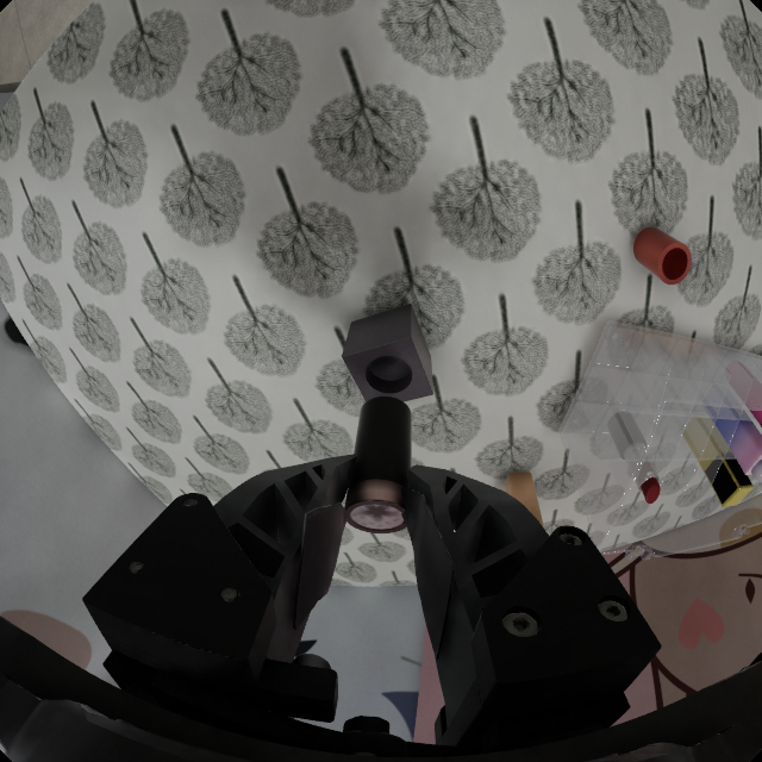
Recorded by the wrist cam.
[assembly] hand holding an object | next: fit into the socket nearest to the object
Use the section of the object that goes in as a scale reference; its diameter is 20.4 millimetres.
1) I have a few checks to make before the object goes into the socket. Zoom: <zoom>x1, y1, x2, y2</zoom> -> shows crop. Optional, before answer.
<zoom>260, 270, 540, 550</zoom>
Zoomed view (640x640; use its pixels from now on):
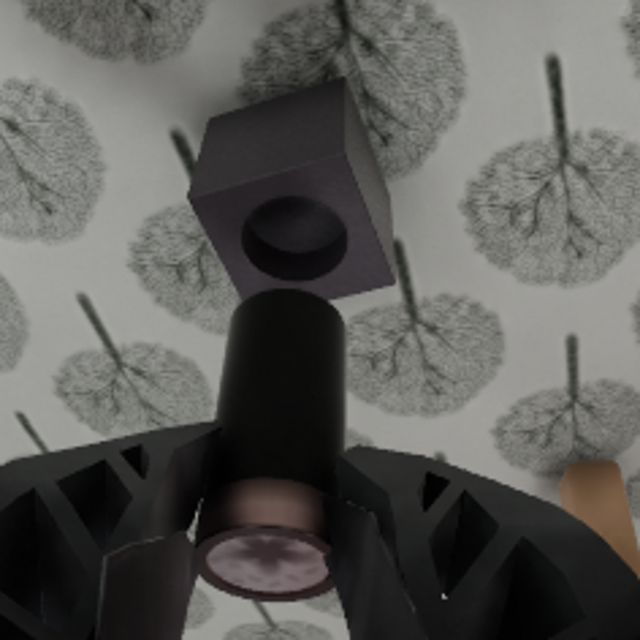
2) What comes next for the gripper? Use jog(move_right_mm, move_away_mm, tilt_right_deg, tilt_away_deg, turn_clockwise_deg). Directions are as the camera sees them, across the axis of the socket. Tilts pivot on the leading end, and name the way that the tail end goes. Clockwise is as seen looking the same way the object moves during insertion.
jog(-0.2, 4.6, -1, 0, 0)
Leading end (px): (287, 332)
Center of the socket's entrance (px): (294, 240)
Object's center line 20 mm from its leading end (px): (280, 422)
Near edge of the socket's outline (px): (298, 196)
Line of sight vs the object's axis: 44°
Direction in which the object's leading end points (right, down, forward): [0.06, -0.63, 0.78]
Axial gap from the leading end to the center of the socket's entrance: 31.7 mm
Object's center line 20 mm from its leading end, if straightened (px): (279, 421)
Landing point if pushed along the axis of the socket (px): (297, 222)
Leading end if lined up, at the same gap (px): (284, 351)
